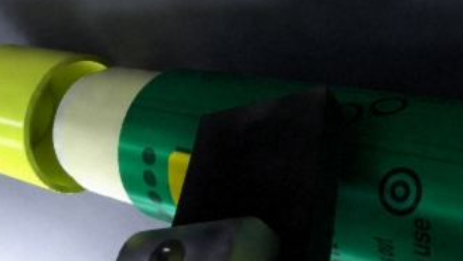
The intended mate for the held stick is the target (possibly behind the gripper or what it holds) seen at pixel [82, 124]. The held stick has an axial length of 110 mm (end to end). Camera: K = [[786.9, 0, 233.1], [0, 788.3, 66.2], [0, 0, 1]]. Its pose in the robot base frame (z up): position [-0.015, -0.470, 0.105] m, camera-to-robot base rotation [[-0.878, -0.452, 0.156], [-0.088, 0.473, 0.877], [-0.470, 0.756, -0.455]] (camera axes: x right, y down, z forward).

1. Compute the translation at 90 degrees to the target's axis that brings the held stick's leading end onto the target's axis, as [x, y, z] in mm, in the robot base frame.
[0.8, -1.2, 1.0]

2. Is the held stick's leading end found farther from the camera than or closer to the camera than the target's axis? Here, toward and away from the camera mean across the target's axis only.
farther

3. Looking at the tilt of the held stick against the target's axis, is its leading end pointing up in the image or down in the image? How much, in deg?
0°

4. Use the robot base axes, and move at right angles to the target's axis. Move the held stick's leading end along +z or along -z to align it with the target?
+z

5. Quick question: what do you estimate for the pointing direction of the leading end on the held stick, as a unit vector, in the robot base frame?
[0.78, 0.63, -0.03]

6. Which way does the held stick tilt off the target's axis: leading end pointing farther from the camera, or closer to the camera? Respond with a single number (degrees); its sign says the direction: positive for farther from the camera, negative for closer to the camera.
5

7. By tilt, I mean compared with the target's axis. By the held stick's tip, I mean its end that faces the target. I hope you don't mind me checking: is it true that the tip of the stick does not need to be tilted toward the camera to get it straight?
No

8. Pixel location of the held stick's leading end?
[99, 127]

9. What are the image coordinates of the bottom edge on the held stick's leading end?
[86, 183]

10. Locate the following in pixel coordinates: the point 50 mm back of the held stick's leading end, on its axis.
[275, 165]

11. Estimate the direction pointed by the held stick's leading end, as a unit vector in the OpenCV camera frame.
[-0.73, -0.08, 0.68]

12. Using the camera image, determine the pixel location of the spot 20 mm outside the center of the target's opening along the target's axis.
[146, 138]

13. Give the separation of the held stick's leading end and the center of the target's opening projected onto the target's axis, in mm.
3.9 mm

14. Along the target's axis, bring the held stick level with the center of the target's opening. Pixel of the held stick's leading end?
[87, 124]

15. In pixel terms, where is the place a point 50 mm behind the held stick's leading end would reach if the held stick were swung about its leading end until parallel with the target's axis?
[288, 169]
